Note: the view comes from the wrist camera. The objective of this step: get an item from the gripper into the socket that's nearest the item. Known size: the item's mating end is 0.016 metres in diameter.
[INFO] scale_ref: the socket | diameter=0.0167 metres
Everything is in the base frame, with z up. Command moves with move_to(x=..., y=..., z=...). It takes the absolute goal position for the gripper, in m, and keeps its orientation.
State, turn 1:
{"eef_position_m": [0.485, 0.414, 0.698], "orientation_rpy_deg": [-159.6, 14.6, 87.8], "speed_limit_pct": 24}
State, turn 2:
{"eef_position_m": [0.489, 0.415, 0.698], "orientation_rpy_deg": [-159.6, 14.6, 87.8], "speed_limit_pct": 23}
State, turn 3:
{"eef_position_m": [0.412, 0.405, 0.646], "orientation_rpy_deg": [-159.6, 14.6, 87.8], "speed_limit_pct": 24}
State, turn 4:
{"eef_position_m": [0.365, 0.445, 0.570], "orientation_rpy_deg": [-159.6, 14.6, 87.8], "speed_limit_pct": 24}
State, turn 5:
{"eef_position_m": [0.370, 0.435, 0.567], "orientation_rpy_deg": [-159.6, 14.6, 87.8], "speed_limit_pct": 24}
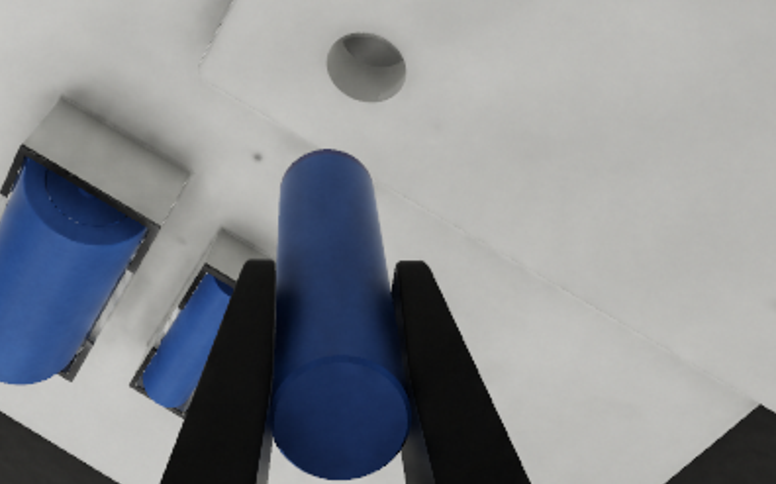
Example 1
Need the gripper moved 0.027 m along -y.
move_to(x=0.370, y=0.408, z=0.567)
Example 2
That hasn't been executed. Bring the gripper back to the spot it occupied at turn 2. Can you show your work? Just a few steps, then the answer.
Now at [0.370, 0.435, 0.567]
Move by [0.119, -0.020, 0.131]
x: 0.370 + 0.119 = 0.489
y: 0.435 - 0.020 = 0.415
z: 0.567 + 0.131 = 0.698
Final answer: move_to(x=0.489, y=0.415, z=0.698)
